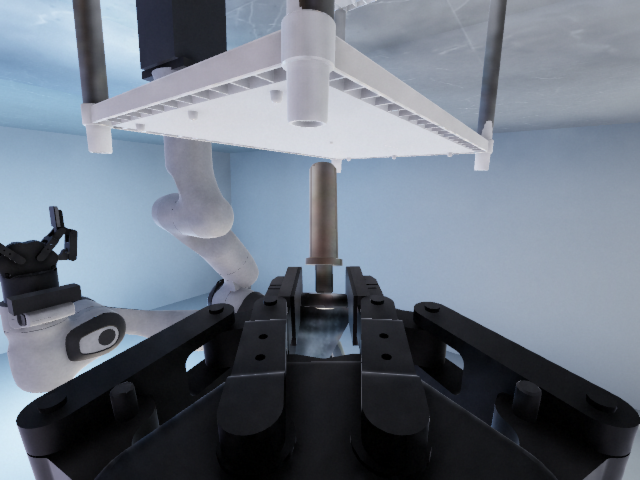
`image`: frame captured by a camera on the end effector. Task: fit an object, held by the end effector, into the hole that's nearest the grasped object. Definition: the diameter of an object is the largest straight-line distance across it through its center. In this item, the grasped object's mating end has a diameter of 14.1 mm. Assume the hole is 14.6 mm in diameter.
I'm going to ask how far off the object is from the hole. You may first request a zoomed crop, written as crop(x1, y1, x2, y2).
crop(240, 110, 410, 280)
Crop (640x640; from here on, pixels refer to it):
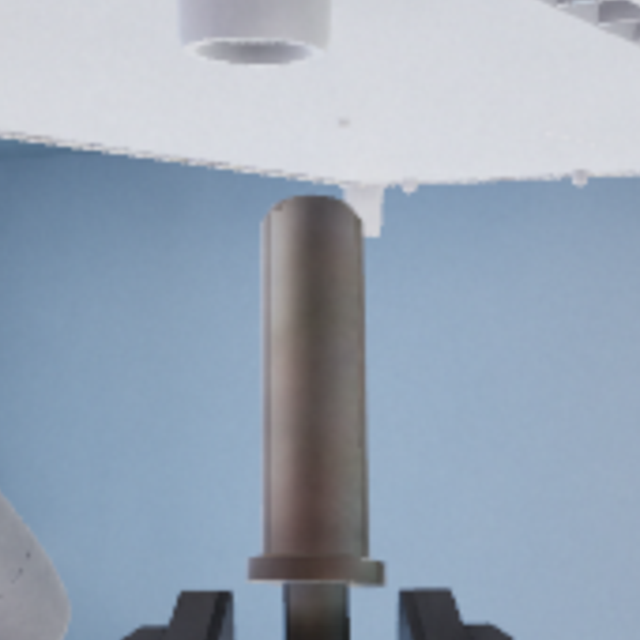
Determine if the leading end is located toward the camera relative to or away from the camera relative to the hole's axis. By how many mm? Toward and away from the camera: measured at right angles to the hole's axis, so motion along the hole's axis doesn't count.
Hard to tell from this view: somewhere between 3.0 mm toward and 8.0 mm away. I'd look again from closer, or from another side.
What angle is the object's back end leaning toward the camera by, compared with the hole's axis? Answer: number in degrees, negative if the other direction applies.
13.1
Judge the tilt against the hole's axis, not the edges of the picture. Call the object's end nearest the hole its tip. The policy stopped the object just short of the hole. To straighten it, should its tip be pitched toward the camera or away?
Its tip should be pitched toward the camera.
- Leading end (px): x=312, y=206
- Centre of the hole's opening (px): x=254, y=52
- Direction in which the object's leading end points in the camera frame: [0.02, -1.00, 0.06]
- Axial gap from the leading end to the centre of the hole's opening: 19.6 mm
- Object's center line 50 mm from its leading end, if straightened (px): x=305, y=565
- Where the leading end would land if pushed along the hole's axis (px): x=315, y=54
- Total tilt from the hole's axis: 13.1 deg
